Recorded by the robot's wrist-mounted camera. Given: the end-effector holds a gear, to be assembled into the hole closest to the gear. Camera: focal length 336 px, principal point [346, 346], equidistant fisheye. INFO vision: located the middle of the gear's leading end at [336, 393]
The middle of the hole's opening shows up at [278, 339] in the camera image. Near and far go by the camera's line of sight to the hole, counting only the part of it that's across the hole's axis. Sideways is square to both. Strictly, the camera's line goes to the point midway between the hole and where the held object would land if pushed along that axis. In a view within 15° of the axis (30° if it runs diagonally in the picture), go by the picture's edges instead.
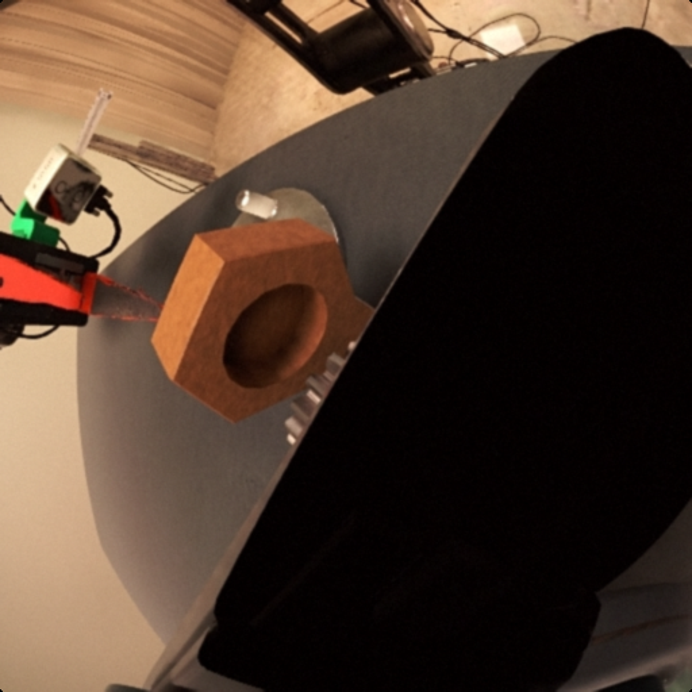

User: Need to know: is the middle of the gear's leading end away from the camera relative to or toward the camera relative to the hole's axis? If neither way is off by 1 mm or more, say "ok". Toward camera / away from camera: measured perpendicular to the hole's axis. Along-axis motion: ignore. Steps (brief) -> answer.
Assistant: Leading end at [336, 393], hole at [278, 339]
Gap along the axis ≈ 27.3 mm
Pushed straight in, it lands at [287, 346]
Its miss has a component of 10.9 px away from the camera
Scale that way ≈ 1.78 px/mm
Offset = 10.9 / 1.78 = 6.1 mm
So: away
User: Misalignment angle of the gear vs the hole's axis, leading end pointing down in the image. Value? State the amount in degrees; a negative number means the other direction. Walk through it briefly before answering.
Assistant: Leading end at [336, 393]
10 mm back along its center line: [358, 413]
If it were straight, that would be at [357, 414]
The difference has a component of 1.3 px up in the image
At about 3.27 px/mm, that's 1.3 / 3.27 = 0.4 mm
Its rear end leans asin(0.4 / 10) = 2° that way, so its leading end points down in the image
So: 2
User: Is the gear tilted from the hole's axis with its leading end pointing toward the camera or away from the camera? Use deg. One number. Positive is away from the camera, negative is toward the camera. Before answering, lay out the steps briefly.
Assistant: Leading end at [336, 393]
10 mm back along its center line: [358, 413]
If it were straight, that would be at [357, 414]
The difference has a component of 0.5 px away from the camera
At about 1.2 px/mm, that's 0.5 / 1.2 = 0.4 mm
Its rear end leans asin(0.4 / 10) = 2° that way, so its leading end points toward the camera
So: -2
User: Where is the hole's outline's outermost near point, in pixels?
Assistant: [246, 306]
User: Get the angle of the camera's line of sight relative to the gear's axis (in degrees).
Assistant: 66°
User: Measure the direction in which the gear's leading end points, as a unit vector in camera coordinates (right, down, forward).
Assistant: [-0.70, -0.54, 0.47]
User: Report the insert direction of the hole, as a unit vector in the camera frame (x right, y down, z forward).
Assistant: [-0.66, -0.55, 0.51]
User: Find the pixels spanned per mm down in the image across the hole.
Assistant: 2.9
